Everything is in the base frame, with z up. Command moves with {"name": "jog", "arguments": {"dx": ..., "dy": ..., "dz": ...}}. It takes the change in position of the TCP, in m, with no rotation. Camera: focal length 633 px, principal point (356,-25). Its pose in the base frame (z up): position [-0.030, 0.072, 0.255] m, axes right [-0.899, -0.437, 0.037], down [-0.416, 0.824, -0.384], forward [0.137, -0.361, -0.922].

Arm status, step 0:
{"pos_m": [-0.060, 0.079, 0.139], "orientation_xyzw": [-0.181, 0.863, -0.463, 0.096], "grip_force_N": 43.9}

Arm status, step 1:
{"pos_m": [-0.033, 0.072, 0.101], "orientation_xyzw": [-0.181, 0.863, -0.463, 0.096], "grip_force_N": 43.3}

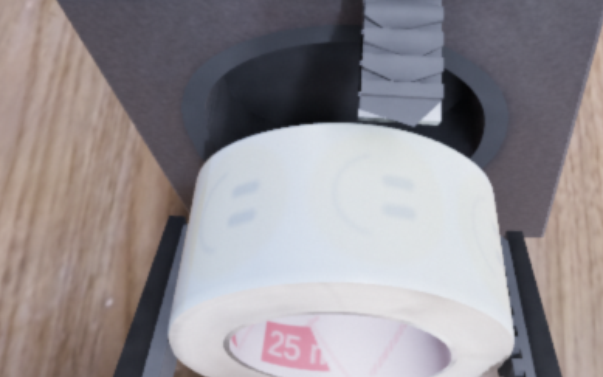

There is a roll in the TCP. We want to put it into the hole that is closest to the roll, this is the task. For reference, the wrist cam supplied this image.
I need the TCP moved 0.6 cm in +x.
{"name": "jog", "arguments": {"dx": 0.006, "dy": 0.000, "dz": 0.000}}
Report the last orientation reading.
[-0.181, 0.863, -0.463, 0.096]
